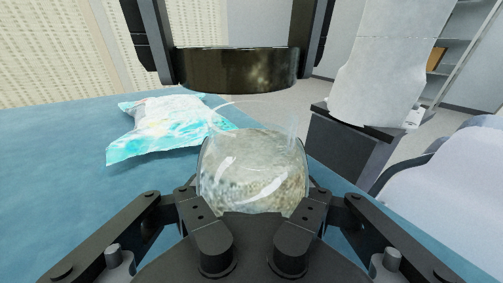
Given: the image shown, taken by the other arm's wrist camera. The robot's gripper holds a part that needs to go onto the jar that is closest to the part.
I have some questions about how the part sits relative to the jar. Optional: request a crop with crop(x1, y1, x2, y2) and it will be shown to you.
crop(150, 0, 380, 230)
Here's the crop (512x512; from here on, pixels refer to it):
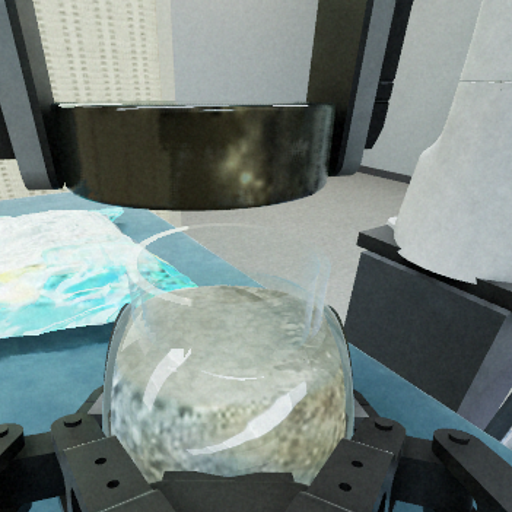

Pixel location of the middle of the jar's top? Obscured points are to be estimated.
(228, 256)

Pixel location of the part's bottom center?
(198, 178)

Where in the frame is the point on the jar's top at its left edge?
(126, 256)

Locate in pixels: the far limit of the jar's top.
(225, 222)

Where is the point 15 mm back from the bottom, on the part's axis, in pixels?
(196, 113)

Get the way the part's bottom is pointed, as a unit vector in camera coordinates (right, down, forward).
[0.00, 0.86, 0.51]

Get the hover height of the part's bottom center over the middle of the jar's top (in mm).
22.7 mm

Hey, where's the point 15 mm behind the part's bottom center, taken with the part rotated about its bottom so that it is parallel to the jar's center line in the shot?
(197, 113)

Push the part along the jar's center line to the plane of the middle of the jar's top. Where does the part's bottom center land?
(200, 258)

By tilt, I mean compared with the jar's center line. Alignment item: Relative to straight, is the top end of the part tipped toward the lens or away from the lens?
The top end is tipped 2.3° away from the lens.

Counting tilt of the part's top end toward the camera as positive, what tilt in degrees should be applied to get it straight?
2.3°
